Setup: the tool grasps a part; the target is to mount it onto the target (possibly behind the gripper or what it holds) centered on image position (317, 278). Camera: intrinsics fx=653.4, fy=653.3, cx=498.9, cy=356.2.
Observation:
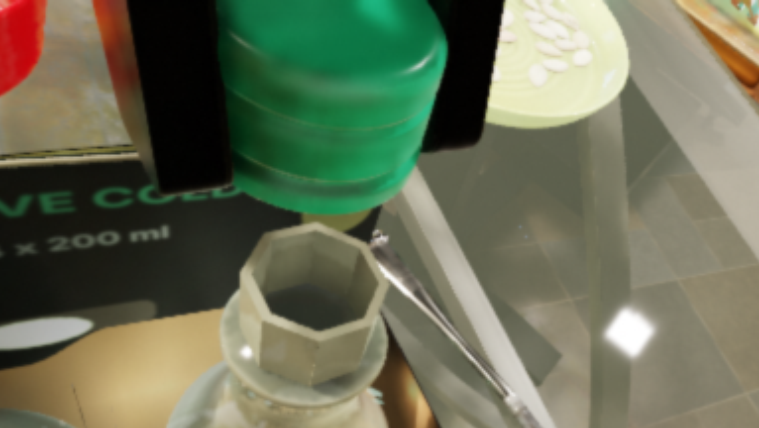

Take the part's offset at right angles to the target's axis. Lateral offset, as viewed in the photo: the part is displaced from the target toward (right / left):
Left
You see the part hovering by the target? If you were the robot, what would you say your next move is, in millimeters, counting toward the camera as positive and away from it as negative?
+4.9 mm
